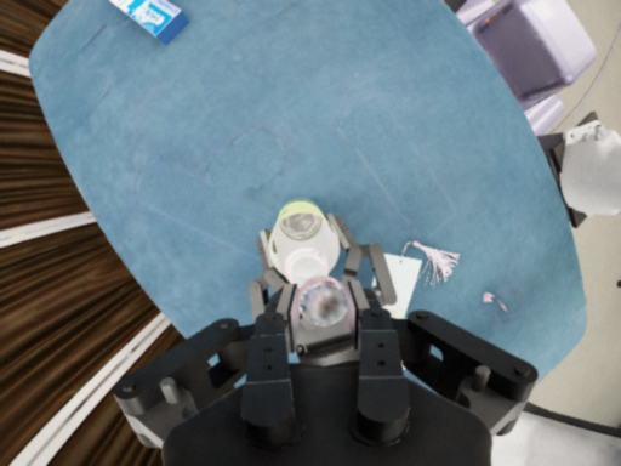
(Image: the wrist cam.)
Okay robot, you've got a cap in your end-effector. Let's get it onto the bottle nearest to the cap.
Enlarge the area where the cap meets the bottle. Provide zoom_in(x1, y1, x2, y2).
zoom_in(240, 210, 370, 340)
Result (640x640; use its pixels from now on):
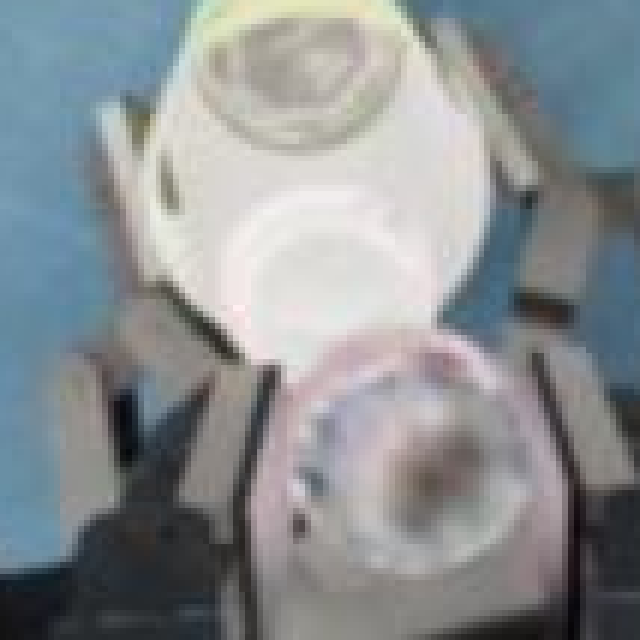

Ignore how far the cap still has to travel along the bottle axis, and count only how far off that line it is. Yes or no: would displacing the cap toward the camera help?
Yes

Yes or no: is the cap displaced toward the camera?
No
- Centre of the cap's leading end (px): [405, 437]
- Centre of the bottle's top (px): [331, 308]
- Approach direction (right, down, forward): [0.01, -0.18, 0.98]
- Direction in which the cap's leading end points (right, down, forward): [0.03, -0.20, 0.98]
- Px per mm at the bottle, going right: 7.4
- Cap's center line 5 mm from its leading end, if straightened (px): [407, 455]
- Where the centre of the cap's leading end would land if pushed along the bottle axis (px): [398, 348]
